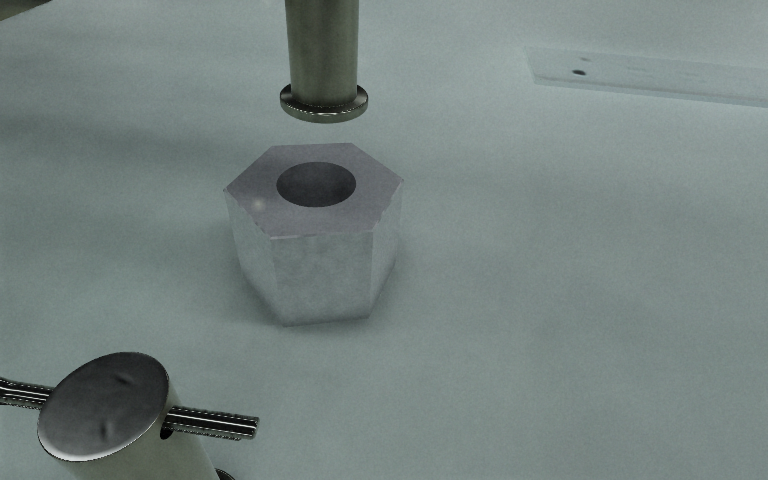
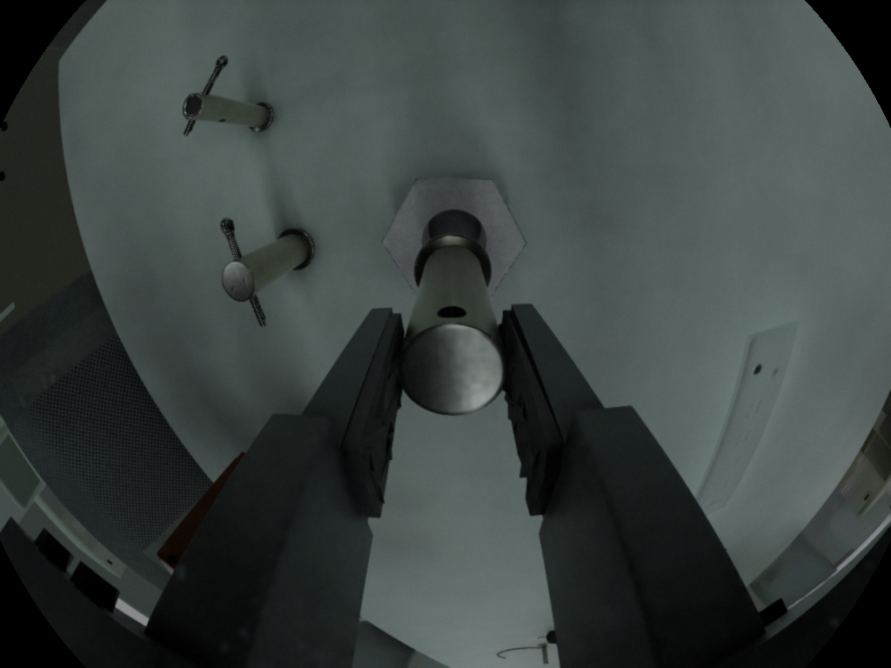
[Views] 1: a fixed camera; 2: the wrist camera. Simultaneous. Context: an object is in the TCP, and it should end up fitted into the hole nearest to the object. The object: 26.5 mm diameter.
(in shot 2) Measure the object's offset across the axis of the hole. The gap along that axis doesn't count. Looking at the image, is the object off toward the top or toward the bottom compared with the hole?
It's off toward the bottom of the image.
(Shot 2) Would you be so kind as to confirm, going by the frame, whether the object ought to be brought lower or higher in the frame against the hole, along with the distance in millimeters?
Higher, 4.3 mm
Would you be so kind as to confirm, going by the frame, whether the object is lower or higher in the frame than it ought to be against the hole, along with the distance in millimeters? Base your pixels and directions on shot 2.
Lower, 4.3 mm
